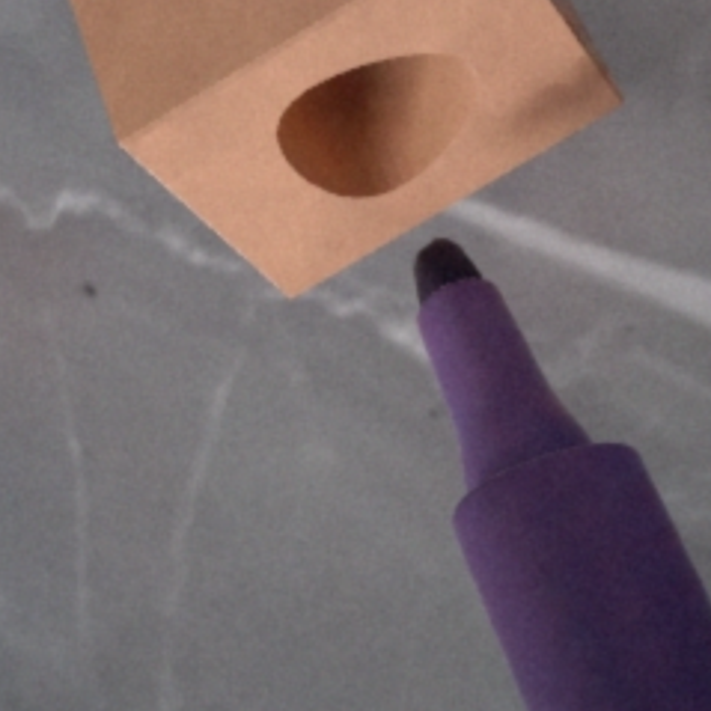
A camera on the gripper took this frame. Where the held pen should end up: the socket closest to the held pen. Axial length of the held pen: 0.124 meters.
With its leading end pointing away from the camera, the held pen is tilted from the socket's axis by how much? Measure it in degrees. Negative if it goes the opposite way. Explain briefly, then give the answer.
If it were straight, the held pen would be seen about 55° from end-on
It's seen about 55° from end-on
Its rear end leans 55 - 55 = 0°
Answer: 0
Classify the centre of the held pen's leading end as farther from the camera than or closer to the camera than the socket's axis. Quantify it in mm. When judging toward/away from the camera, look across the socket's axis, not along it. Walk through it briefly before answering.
Leading end at (432, 239), socket at (378, 125)
Gap along the axis ≈ 9.2 mm
Pushed straight in, it lands at (396, 158)
Its miss has a component of 37.9 px farther from the camera
Scale that way ≈ 7.15 px/mm
Offset = 37.9 / 7.15 = 5.3 mm
Answer: Farther, 5.3 mm
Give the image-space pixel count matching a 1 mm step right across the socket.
11.9
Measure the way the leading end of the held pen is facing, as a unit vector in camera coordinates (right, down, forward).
[-0.33, -0.72, 0.62]
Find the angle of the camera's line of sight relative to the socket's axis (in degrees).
52°
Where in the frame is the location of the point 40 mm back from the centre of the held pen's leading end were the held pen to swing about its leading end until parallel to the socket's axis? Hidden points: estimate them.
(616, 657)
